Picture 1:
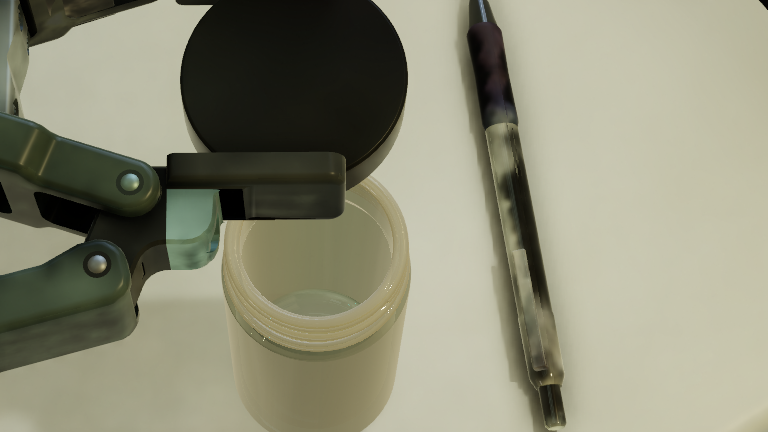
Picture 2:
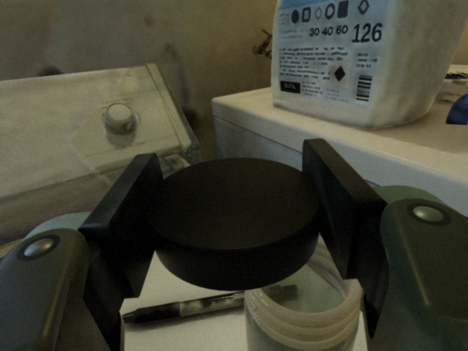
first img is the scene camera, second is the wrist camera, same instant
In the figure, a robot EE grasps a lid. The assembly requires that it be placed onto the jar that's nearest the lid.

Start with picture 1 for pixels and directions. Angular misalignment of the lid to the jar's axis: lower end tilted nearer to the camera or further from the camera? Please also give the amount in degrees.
further, 0.7°
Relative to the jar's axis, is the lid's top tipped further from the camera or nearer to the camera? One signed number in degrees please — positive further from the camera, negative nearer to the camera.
-0.7
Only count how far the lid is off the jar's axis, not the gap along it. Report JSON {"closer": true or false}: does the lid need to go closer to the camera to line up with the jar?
{"closer": true}
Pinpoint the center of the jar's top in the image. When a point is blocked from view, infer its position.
x=316, y=241
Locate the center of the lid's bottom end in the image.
x=294, y=99
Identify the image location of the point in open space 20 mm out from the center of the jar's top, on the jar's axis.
x=316, y=210
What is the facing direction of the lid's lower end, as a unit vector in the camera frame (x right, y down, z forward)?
[-0.04, 0.35, 0.93]
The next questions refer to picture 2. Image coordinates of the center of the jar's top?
x=301, y=267
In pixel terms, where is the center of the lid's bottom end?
x=235, y=224
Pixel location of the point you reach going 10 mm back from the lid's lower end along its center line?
x=233, y=198
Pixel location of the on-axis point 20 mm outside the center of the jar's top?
x=304, y=227
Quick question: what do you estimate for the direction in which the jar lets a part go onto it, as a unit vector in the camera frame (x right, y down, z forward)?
[0.07, 0.88, 0.47]
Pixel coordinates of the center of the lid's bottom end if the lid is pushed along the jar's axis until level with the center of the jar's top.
x=240, y=282
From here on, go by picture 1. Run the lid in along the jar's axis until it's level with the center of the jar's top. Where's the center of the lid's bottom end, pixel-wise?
x=295, y=147
